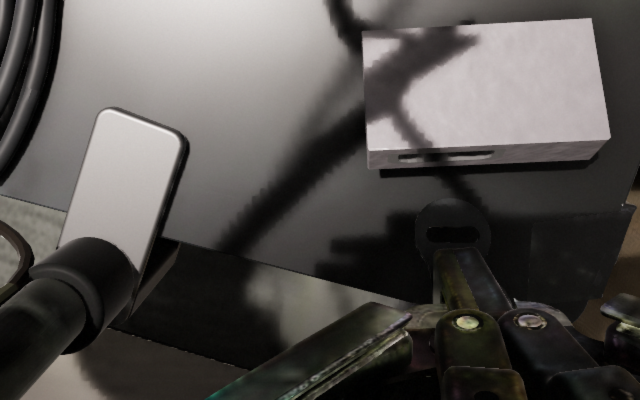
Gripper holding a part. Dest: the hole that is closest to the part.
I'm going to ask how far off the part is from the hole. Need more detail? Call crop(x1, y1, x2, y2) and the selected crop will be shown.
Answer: crop(360, 120, 530, 290)
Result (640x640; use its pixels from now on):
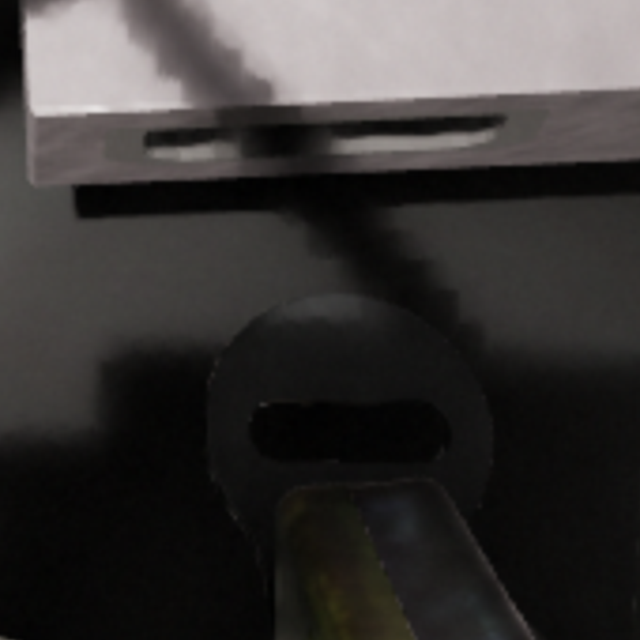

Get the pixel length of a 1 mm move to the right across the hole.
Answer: 13.8

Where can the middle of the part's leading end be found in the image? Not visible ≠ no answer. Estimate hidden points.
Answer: (335, 293)

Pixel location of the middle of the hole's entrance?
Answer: (321, 139)

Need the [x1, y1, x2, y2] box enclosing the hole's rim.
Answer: [142, 114, 503, 160]

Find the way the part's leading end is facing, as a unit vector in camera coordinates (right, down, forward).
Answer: [-0.01, -0.95, 0.30]

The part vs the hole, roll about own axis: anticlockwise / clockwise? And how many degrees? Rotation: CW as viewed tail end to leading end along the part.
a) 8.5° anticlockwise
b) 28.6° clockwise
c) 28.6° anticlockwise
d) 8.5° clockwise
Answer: d

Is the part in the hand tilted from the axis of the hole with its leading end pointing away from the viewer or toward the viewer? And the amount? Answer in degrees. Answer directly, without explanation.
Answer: away, 0.9°

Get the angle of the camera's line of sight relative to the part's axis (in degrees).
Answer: 72.6°

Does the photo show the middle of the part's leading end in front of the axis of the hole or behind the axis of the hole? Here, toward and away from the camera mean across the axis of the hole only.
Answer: behind

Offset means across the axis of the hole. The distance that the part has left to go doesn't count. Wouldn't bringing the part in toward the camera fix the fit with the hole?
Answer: Yes

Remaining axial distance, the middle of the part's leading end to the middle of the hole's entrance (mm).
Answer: 11.2 mm

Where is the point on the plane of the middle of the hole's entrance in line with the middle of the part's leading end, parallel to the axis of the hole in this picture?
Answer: (323, 149)

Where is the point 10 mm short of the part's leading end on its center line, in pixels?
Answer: (345, 424)
